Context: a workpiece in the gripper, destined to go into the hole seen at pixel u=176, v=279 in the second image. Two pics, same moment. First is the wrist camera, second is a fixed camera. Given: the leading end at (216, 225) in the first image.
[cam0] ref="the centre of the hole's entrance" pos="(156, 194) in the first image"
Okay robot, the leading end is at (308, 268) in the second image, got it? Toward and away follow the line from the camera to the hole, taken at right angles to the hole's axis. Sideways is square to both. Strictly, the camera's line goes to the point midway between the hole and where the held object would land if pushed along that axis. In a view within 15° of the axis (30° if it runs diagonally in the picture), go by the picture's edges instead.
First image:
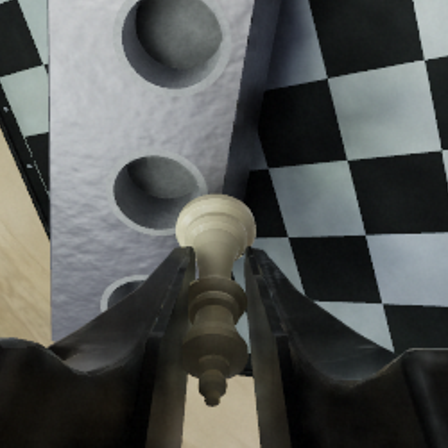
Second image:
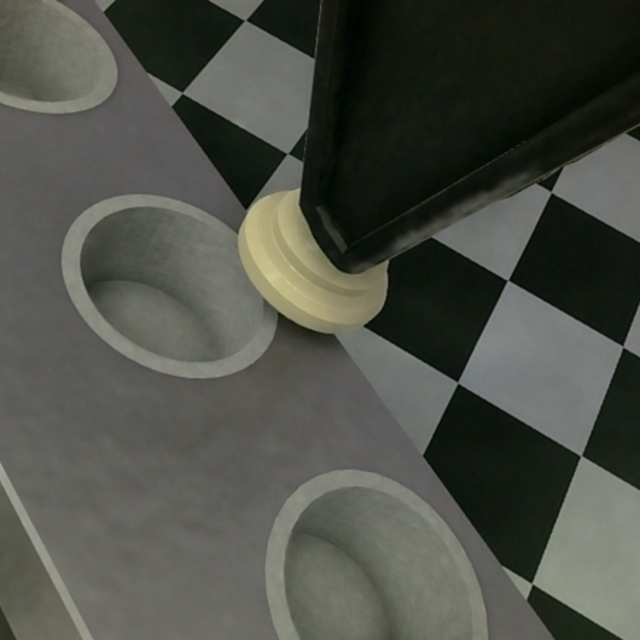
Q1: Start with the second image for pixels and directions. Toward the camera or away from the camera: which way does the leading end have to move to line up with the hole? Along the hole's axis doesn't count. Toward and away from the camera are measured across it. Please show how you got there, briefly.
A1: The second image: leading end at (308, 268), hole at (176, 279)
The first image: leading end at (216, 225), hole at (156, 194)
Let g be the gap along the axis, d the offset away from the second image's camera, and s the offset to the right in the second image
s ≈ 15.7 mm
In the second image it looks 12.3 mm out along the axis: 0.7 g + 0.71 d - 0.08 s = 12.3
In the first image it looks 4.9 mm out along the axis: 0.56 g - 0.5 d + 0.66 s = 4.9
Solving: g = 3.9 mm, d = 15.3 mm
Answer: Toward
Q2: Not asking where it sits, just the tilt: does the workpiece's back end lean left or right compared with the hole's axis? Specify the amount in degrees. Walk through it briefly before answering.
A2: Leading end at (308, 268)
10 mm back along its center line: (342, 227)
If it were straight, that would be at (340, 227)
The difference has a component of 1.9 px right
At about 6.6 px/mm, that's 1.9 / 6.6 = 0.3 mm
Its back end leans asin(0.3 / 10) = 2° that way, so its leading end points left
Answer: Right, 2°
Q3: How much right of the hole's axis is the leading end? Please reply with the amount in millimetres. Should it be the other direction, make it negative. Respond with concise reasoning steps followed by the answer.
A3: Leading end at (308, 268), hole at (176, 279)
Gap along the axis ≈ 3.9 mm
Pushed straight in, it lands at (296, 282)
Its miss has a component of 100.1 px right
Scale that way ≈ 6.37 px/mm
Offset = 100.1 / 6.37 = 15.7 mm
Answer: 15.7
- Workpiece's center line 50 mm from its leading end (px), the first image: (213, 357)
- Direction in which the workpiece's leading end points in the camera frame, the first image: [0.01, -0.44, 0.90]
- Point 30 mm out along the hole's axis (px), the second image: (265, 125)
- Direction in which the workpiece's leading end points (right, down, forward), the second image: [-0.46, 0.53, 0.71]
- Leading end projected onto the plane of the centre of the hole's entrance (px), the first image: (216, 218)
